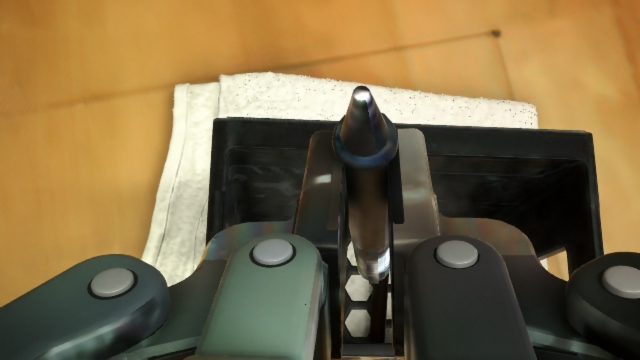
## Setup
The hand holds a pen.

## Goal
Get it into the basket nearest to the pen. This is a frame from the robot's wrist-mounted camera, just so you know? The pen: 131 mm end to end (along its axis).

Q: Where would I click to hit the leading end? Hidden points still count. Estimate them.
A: [373, 266]
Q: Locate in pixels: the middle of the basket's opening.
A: [412, 245]
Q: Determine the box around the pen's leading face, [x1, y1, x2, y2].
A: [357, 250, 390, 282]
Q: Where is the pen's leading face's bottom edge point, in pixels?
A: [374, 282]
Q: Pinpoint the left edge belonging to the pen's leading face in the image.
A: [357, 266]
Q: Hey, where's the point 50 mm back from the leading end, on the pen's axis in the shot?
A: [371, 230]
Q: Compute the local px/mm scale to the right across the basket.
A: 3.0
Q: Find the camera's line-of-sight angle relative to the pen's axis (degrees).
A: 10°
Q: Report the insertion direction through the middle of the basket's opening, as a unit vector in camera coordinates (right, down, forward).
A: [-0.08, 0.27, 0.96]
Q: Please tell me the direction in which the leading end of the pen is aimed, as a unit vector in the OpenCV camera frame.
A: [0.09, 0.30, 0.95]
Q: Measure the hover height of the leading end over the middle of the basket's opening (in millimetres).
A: 3 mm
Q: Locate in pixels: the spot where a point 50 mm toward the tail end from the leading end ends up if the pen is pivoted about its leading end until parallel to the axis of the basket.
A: [404, 236]
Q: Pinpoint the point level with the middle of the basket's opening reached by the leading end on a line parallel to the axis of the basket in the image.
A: [372, 267]
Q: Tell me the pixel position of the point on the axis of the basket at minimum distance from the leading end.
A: [413, 243]
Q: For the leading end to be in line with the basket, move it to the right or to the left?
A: right
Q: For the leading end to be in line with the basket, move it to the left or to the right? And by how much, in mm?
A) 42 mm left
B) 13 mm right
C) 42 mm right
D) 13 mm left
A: B
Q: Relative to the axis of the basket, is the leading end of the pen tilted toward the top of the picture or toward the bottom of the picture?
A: down
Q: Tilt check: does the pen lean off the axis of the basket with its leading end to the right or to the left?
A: right
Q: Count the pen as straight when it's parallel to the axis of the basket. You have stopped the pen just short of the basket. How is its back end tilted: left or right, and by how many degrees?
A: Left, 9°
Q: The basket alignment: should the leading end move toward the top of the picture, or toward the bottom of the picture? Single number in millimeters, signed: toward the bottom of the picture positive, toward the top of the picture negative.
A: -7
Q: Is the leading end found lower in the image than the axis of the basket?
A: yes
